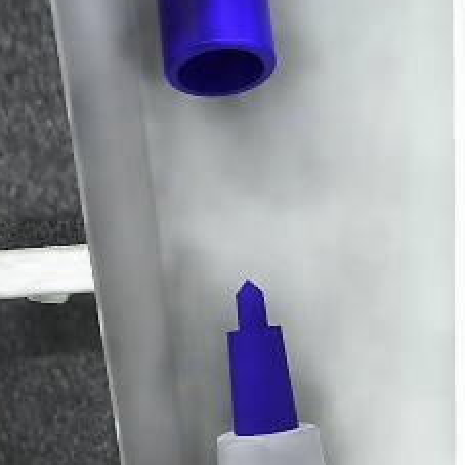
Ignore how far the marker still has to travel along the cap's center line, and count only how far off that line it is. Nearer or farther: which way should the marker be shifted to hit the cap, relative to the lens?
Farther
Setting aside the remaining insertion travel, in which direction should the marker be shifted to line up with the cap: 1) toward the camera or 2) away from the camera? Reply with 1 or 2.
2
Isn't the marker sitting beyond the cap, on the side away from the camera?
No
